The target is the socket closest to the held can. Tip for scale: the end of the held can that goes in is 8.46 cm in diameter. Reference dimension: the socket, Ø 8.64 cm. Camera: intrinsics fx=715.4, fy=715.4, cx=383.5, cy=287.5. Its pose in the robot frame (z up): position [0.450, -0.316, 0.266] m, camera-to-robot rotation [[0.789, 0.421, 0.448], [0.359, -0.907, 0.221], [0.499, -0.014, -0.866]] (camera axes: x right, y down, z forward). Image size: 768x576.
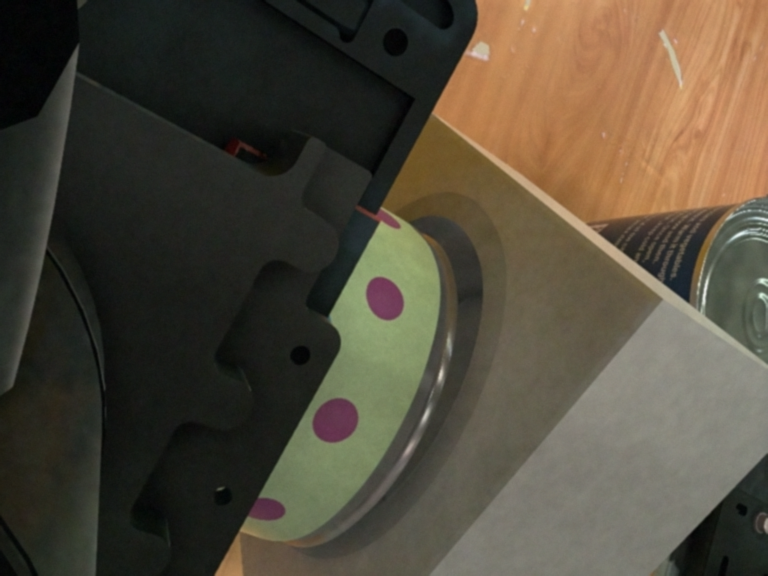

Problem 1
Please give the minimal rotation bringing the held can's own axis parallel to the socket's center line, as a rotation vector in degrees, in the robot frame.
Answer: [0, 0, 1]
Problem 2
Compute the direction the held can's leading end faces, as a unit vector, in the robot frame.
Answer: [1.00, -0.02, 0.00]
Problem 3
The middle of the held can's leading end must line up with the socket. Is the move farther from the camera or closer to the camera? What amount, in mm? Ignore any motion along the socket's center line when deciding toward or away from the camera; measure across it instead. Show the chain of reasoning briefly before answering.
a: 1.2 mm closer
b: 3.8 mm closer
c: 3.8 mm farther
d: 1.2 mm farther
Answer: Leading end at (348, 379), socket at (368, 361)
Gap along the axis ≈ 5.0 mm
Pushed straight in, it lands at (364, 386)
Its miss has a component of 6.9 px closer to the camera
Scale that way ≈ 1.81 px/mm
Offset = 6.9 / 1.81 = 3.8 mm
=> c
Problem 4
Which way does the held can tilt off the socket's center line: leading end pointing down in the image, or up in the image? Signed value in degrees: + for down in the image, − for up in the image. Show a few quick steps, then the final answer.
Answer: Leading end at (348, 379)
10 mm back along its center line: (316, 364)
If it were straight, that would be at (316, 365)
The difference has a component of 0.8 px up in the image
At about 4.03 px/mm, that's 0.8 / 4.03 = 0.2 mm
Its tail end leans asin(0.2 / 10) = 1° that way, so its leading end points down in the image
=> 1
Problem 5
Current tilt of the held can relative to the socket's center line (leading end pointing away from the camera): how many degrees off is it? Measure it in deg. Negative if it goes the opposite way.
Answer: 0
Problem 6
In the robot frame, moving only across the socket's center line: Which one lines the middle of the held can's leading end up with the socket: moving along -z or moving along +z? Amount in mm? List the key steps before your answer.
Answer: Move down in the image ≈ -6.5 mm, along [0.00, -0.99, -0.12]
Move farther from the camera ≈ 3.8 mm, along [0.00, 0.12, -0.99]
z: -6.5 × -0.12 + 3.8 × -0.99 = -3.0 mm
=> 3.0 mm -z
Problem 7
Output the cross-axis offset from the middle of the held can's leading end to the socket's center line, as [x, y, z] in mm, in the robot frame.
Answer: [0.0, 6.9, -3.0]
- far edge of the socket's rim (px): (309, 336)
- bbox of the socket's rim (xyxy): [279, 216, 482, 526]
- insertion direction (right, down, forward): [0.79, 0.42, 0.45]
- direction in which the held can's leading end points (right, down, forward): [0.78, 0.44, 0.44]
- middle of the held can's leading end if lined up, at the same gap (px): (353, 354)
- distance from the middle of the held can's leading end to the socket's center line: 7.5 mm
